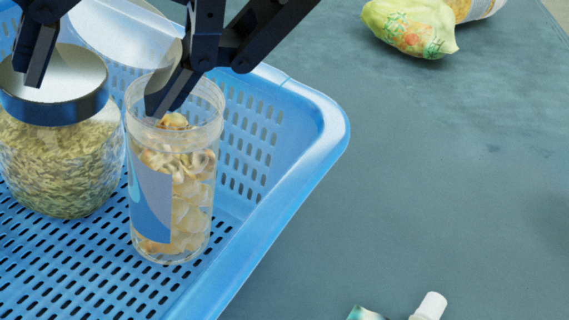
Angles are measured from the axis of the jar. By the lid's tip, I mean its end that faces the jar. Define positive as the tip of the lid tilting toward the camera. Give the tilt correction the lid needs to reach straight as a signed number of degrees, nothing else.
5

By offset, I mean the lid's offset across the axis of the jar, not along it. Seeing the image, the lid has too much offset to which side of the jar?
The left

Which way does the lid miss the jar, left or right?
left

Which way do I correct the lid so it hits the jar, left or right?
right

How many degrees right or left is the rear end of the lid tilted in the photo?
22° right.

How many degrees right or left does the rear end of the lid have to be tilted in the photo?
22° left.

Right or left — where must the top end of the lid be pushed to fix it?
It must be pushed to the left.

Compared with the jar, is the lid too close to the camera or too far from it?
Too close
